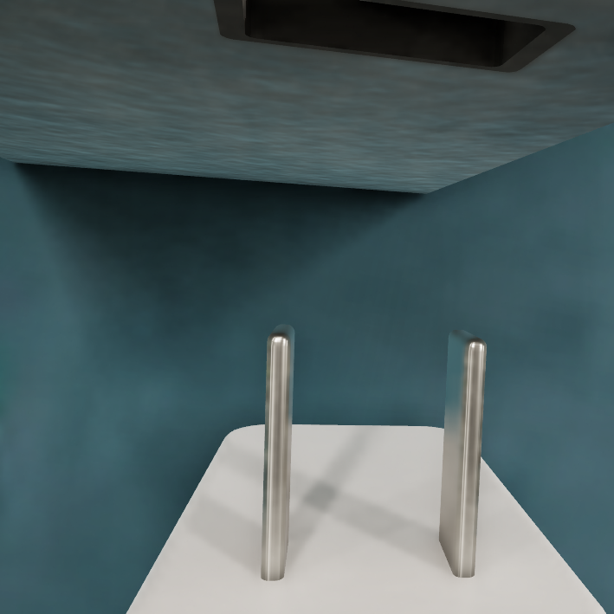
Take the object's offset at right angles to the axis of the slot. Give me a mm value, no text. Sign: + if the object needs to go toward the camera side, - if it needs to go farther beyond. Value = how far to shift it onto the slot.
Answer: 9
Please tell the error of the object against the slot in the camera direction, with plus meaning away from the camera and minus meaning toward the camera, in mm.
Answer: +9 mm
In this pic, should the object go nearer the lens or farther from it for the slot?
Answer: Nearer
